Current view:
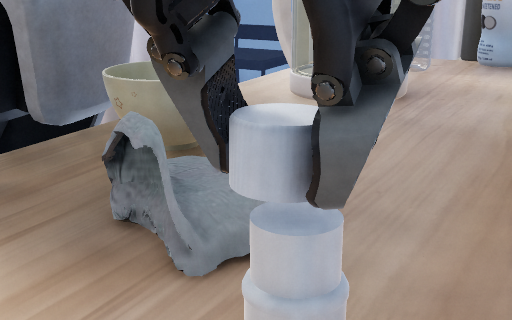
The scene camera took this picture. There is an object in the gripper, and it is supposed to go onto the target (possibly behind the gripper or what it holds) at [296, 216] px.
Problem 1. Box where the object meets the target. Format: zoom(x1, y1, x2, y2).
zoom(170, 100, 380, 310)
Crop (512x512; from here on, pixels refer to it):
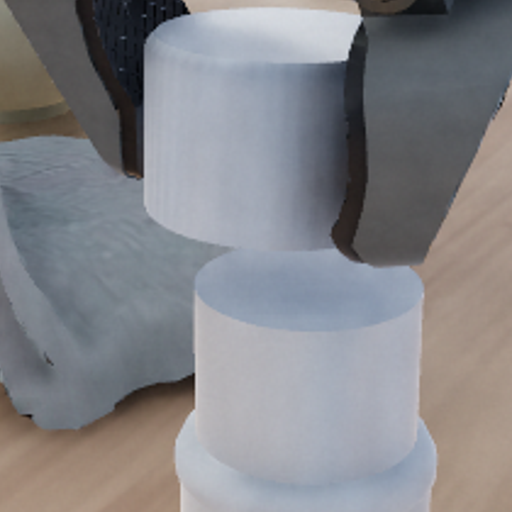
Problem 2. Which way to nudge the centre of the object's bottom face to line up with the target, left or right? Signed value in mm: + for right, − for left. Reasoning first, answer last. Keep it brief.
Leading end at (277, 204), target at (308, 283)
Gap along the axis ≈ 11.8 mm
Pushed straight on, it lands at (276, 283)
Its miss has a component of 31.6 px left
Scale that way ≈ 7.14 px/mm
Offset = 31.6 / 7.14 = 4.4 mm
=> 4.4
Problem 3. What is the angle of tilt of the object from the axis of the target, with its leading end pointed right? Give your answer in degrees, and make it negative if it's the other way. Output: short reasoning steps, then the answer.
Leading end at (277, 204)
20 mm back along its center line: (281, 62)
If it were straight, that would be at (278, 63)
The difference has a component of 2.6 px right
At about 7.49 px/mm, that's 2.6 / 7.49 = 0.3 mm
Its tail end leans asin(0.3 / 20) = 1° that way, so its leading end points left
=> -1
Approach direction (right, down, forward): [0.00, 0.95, 0.30]
